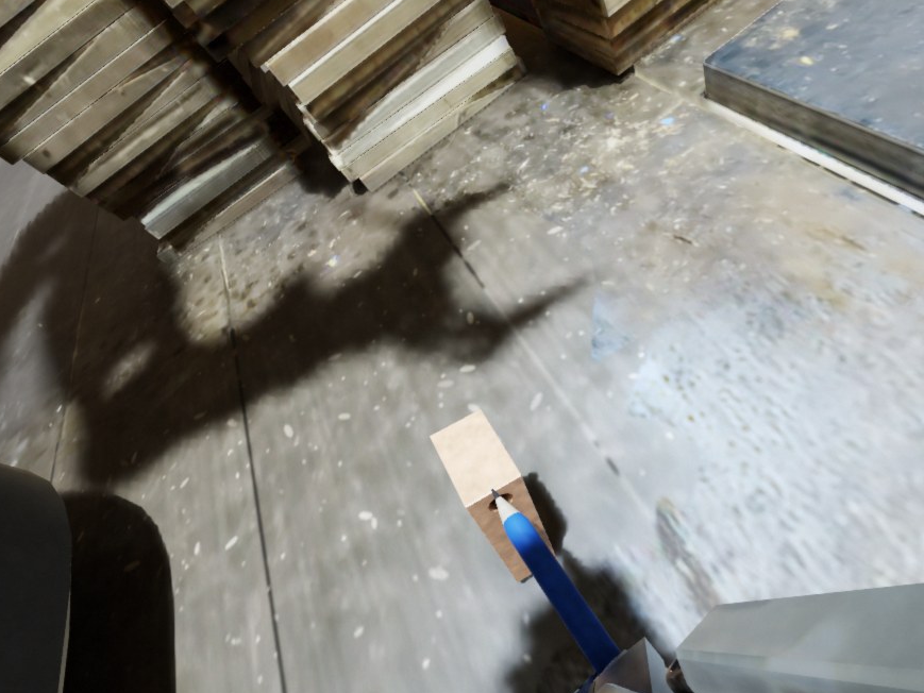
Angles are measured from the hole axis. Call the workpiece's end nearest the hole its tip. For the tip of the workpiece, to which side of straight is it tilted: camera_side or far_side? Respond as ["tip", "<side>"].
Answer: ["tip", "camera_side"]
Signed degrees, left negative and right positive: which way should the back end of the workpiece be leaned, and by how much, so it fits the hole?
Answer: -4°
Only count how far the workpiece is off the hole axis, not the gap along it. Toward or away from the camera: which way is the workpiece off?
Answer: Toward the camera
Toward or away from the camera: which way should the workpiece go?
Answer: Away from the camera
